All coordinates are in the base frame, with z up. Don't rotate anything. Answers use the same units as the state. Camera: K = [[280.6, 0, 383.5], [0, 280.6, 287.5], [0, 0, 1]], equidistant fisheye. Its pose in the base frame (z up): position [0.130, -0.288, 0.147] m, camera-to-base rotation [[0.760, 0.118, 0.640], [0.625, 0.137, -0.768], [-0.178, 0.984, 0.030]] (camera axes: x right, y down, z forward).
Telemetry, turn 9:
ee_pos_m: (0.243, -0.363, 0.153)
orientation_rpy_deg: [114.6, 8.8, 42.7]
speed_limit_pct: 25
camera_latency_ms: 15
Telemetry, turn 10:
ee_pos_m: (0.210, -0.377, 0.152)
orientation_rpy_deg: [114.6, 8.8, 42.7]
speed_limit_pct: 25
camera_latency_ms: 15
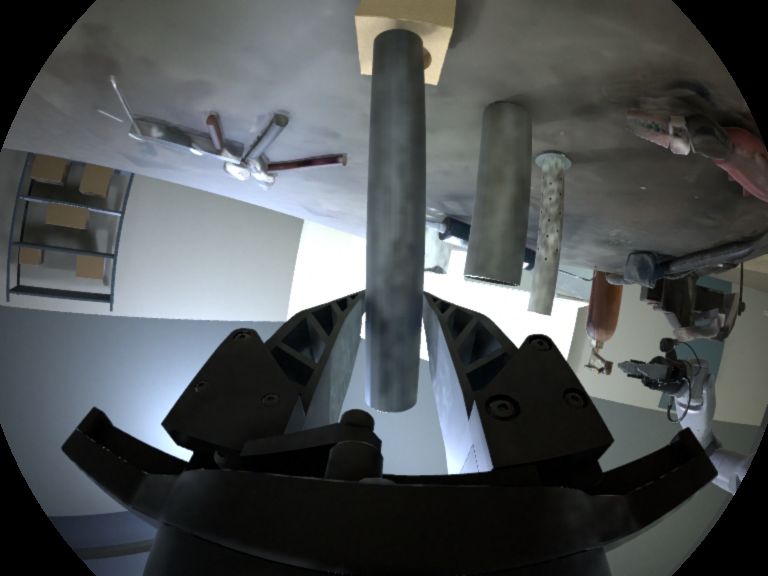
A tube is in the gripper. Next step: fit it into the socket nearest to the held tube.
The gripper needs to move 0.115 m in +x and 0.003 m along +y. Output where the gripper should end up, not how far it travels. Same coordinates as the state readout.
(0.325, -0.374, 0.152)
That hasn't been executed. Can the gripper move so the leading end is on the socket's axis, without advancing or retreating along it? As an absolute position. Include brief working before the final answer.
Now at (0.210, -0.377, 0.152)
Move by (0.016, -0.013, 0.000)
x: 0.210 + 0.016 = 0.226
y: -0.377 - 0.013 = -0.390
z: 0.152 + 0.000 = 0.152
So: (0.226, -0.390, 0.152)
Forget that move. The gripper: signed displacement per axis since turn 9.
(-0.033, -0.014, -0.001)
